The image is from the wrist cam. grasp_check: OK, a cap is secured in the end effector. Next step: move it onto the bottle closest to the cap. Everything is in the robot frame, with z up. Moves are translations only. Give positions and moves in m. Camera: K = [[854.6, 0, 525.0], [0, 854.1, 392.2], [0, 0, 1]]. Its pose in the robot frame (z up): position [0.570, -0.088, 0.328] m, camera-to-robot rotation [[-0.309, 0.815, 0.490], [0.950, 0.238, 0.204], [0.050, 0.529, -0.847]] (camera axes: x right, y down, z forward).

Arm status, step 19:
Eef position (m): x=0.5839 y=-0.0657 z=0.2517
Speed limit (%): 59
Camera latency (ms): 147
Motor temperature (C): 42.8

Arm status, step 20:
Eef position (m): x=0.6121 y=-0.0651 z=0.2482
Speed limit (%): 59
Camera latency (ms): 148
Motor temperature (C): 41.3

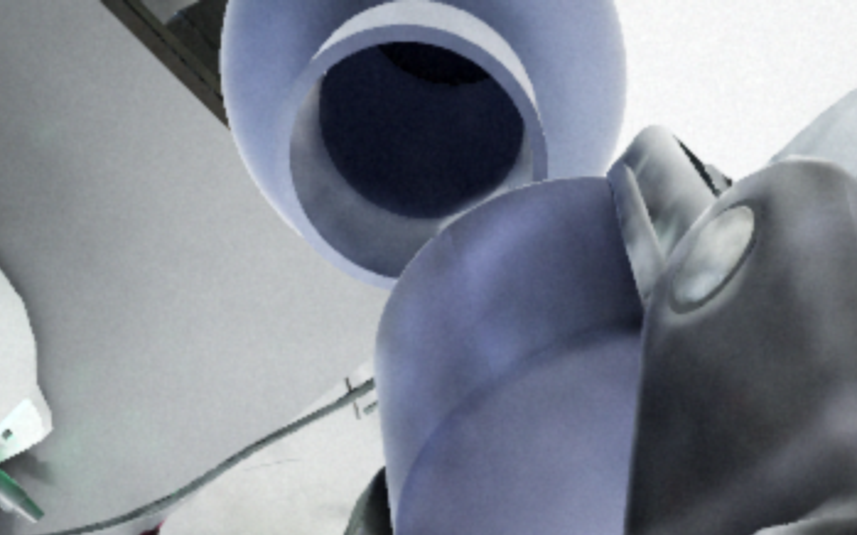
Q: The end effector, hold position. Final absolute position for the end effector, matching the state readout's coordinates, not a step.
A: x=0.6121 y=-0.0651 z=0.2482

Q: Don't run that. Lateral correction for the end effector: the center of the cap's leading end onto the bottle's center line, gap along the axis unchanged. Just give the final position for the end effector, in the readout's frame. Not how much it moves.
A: x=0.6064 y=-0.0857 z=0.2482

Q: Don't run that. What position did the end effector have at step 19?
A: x=0.5839 y=-0.0657 z=0.2517
